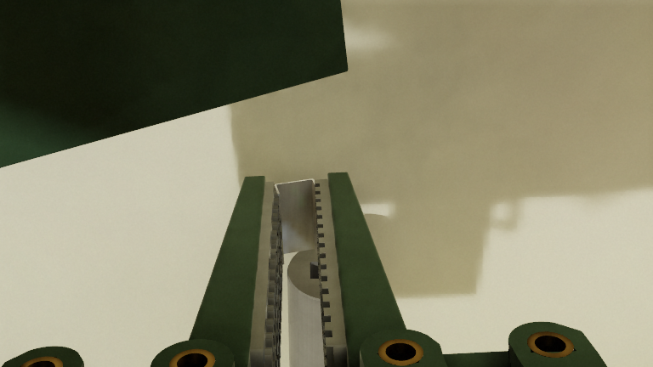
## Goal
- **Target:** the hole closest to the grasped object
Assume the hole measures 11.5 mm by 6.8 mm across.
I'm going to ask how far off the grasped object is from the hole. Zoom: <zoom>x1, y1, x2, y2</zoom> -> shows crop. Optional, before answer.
<zoom>180, 90, 420, 330</zoom>
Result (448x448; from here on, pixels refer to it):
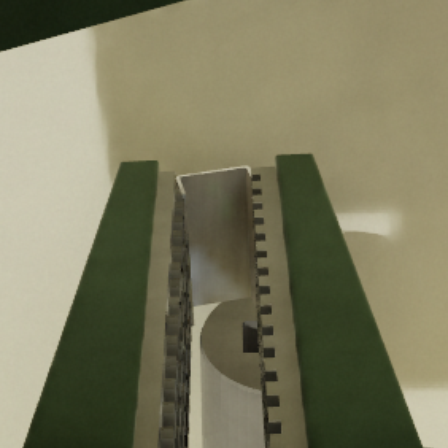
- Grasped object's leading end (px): (223, 310)
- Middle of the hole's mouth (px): (283, 336)
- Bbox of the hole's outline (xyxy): [242, 319, 326, 352]
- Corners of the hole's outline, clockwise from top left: (242, 320), (323, 319), (326, 351), (243, 352)
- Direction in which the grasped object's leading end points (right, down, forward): [0.03, 0.87, 0.50]
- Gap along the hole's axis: 1.34 cm
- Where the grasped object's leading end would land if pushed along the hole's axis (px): (223, 387)
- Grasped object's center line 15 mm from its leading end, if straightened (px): (222, 215)

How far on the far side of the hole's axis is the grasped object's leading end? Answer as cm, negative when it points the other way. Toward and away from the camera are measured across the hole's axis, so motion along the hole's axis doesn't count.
-1.06

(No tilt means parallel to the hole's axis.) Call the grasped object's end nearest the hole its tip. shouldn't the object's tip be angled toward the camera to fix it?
no

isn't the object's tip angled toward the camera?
yes

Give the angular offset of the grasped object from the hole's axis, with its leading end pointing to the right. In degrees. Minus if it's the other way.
+2

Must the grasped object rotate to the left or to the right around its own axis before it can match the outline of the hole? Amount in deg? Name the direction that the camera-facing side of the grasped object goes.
Left, 12°

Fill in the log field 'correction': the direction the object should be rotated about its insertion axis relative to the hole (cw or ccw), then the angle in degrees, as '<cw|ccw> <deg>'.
cw 12

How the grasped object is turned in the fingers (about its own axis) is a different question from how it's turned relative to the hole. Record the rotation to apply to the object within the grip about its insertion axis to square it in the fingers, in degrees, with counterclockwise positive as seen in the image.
-11°

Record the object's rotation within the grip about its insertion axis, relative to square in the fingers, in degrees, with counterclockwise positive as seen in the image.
+11°

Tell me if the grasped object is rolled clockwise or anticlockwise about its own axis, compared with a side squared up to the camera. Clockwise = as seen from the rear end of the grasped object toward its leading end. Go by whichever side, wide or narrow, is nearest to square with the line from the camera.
Anticlockwise
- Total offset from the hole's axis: 1.34 cm
